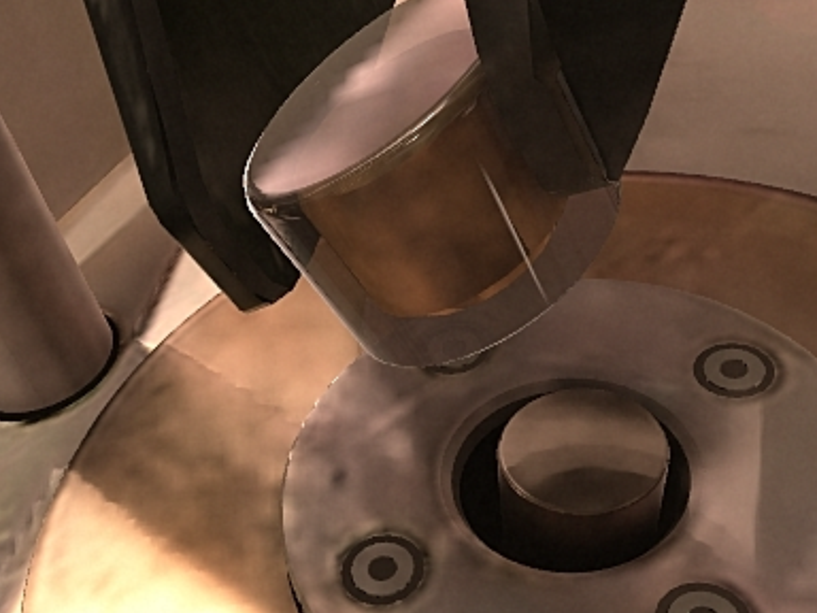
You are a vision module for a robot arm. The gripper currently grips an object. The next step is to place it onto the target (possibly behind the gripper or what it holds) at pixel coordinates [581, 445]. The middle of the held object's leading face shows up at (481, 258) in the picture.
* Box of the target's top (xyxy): [497, 385, 670, 513]
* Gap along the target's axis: 28.0 mm
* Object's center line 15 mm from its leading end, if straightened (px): (469, 80)

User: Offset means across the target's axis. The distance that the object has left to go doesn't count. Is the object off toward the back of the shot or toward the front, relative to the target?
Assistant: Toward the front

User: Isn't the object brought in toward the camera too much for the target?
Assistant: Yes

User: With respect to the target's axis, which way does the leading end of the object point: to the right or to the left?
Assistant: Right
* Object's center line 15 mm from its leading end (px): (384, 105)
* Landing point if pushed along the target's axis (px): (495, 471)
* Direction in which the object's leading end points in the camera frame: [0.55, 0.54, 0.63]
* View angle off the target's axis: 41°

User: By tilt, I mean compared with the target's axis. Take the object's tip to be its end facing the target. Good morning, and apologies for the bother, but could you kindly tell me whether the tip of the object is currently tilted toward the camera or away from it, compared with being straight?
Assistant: Toward
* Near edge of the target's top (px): (584, 514)
